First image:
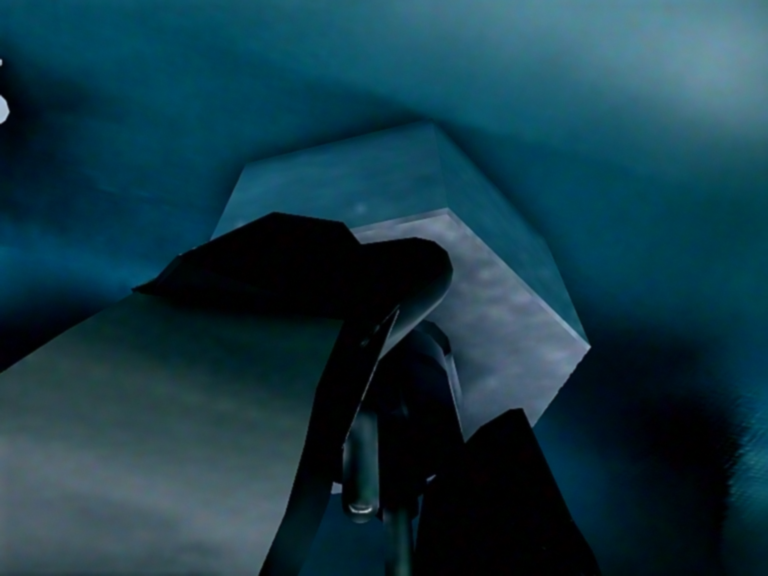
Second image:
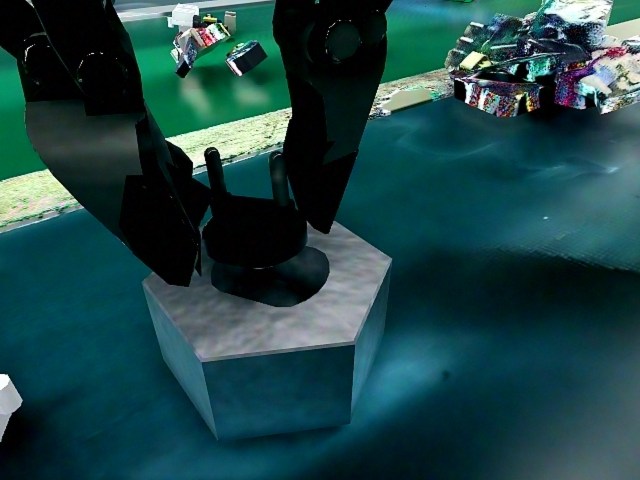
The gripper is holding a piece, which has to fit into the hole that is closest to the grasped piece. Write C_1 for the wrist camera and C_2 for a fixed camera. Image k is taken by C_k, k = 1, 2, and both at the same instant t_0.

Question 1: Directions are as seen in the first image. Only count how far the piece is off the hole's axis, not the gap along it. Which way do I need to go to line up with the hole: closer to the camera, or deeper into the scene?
Deeper into the scene.
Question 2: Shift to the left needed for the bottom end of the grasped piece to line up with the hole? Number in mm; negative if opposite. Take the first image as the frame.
0
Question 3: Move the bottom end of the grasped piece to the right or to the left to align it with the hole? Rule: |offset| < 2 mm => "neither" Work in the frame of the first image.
neither
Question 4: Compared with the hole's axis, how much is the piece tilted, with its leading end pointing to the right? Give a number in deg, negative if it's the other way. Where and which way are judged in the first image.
-2
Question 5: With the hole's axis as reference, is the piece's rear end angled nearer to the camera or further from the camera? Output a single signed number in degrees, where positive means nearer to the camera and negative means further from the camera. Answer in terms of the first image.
7
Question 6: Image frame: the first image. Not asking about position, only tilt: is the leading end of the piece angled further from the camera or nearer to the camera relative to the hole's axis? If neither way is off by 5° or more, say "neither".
further
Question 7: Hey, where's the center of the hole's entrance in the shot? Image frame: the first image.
(376, 385)
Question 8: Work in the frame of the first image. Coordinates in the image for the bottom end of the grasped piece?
(378, 395)
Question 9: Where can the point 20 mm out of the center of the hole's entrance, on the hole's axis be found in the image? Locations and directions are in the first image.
(375, 493)
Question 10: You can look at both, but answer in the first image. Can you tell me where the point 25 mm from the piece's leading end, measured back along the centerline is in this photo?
(382, 544)
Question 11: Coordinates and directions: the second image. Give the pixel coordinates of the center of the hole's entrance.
(270, 268)
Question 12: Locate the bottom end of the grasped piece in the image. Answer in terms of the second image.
(257, 244)
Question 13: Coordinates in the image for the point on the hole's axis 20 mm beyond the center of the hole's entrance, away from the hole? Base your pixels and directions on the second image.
(266, 208)
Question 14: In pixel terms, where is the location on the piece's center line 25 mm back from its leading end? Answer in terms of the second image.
(243, 160)
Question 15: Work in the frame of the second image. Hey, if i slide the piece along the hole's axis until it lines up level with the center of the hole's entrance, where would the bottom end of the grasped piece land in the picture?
(259, 261)
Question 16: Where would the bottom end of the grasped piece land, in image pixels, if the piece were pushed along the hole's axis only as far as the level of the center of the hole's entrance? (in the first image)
(378, 366)
